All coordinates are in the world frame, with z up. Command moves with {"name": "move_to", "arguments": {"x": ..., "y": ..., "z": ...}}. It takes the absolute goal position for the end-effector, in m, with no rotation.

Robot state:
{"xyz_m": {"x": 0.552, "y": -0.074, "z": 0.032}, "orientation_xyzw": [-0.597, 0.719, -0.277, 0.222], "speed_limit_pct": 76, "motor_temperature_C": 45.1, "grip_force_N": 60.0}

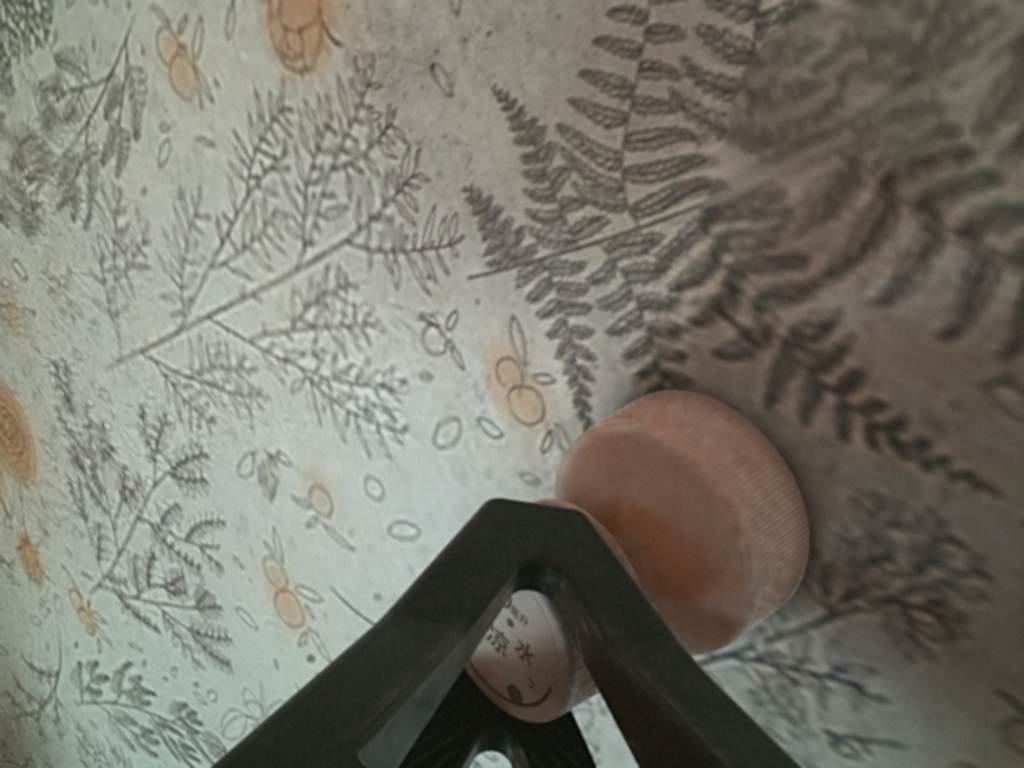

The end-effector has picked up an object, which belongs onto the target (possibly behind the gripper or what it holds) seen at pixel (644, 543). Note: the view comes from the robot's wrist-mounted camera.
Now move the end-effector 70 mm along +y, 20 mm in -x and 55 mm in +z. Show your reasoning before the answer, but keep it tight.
Now at {"x": 0.552, "y": -0.074, "z": 0.032}
Move by {"x": -0.020, "y": 0.070, "z": 0.055}
x: 0.552 - 0.020 = 0.532
y: -0.074 + 0.070 = -0.004
z: 0.032 + 0.055 = 0.087
Final answer: {"name": "move_to", "arguments": {"x": 0.532, "y": -0.004, "z": 0.087}}
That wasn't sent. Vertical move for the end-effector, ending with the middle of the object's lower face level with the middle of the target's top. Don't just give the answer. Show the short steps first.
Now at {"x": 0.552, "y": -0.074, "z": 0.032}
Move by {"x": 0.000, "y": 0.000, "z": -0.011}
x: 0.552 + 0.000 = 0.552
y: -0.074 + 0.000 = -0.074
z: 0.032 - 0.011 = 0.021
Final answer: {"name": "move_to", "arguments": {"x": 0.552, "y": -0.074, "z": 0.021}}
